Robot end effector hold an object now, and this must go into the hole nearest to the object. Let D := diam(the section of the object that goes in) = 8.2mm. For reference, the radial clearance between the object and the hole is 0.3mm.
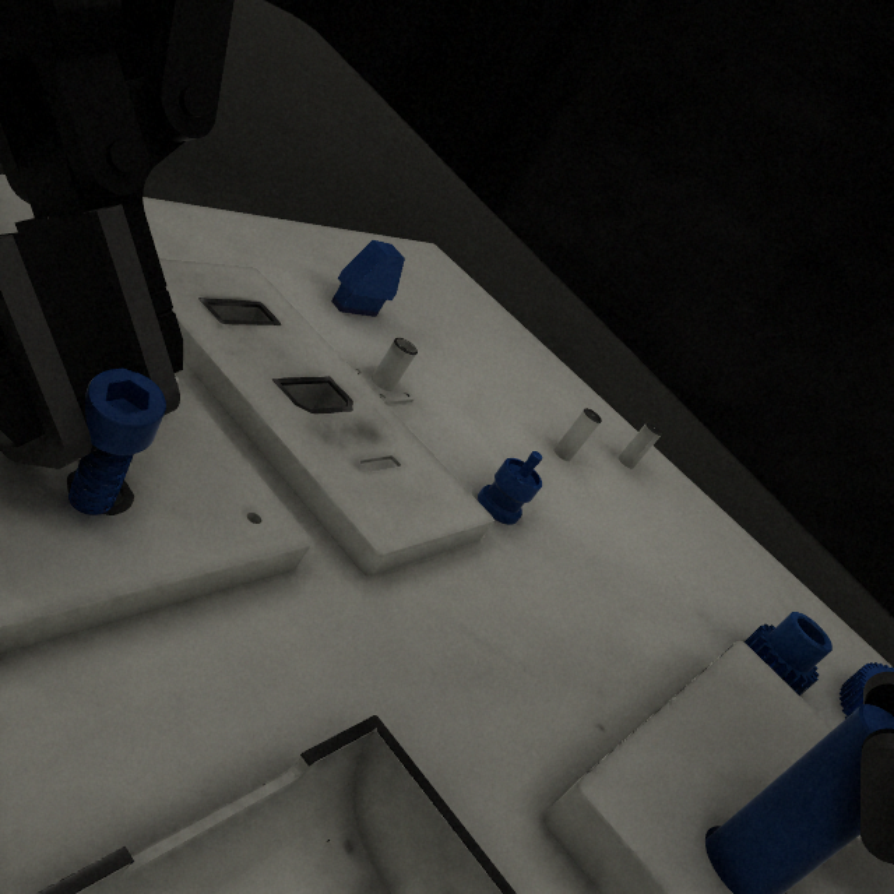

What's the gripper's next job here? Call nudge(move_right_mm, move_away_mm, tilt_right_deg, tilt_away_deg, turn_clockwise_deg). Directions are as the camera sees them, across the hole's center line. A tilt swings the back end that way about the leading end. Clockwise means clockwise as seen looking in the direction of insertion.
nudge(0.9, 4.6, 3, 12, 0)
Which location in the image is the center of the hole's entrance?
(100, 490)
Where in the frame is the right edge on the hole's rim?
(123, 499)
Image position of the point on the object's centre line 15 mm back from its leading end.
(110, 447)
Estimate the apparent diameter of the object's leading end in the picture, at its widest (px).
46
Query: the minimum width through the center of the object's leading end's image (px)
34
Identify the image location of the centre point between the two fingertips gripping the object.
(80, 396)
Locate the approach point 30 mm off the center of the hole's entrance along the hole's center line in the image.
(159, 368)
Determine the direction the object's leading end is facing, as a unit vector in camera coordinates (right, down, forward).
[-0.47, 0.63, 0.62]
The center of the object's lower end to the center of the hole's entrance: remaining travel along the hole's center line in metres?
0.0012 m
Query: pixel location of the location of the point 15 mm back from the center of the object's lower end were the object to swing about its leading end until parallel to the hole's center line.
(120, 438)
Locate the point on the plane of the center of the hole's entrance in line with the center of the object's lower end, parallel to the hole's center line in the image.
(89, 502)
